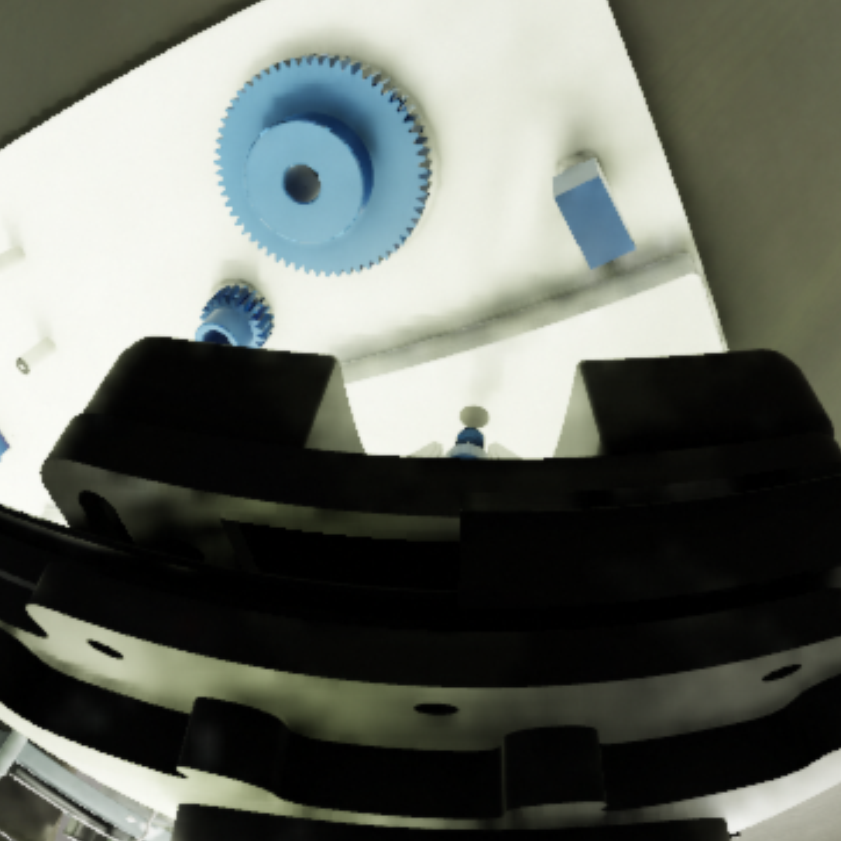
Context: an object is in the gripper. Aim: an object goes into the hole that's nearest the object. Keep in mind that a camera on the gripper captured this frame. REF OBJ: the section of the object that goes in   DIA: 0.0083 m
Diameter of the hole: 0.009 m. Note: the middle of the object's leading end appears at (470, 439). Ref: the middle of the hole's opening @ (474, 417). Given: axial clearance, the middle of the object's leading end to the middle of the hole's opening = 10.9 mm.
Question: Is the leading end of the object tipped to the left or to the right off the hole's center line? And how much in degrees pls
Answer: 0 degrees
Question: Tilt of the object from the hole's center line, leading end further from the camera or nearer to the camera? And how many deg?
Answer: Further, 21 degrees
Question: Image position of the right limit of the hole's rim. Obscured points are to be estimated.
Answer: (489, 419)
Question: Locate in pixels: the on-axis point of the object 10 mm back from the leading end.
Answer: (468, 451)
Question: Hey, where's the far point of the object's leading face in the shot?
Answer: (468, 452)
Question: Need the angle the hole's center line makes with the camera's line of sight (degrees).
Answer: 38 degrees
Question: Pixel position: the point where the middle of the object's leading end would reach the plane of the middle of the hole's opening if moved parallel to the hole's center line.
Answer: (474, 417)
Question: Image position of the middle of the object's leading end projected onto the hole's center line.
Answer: (470, 440)
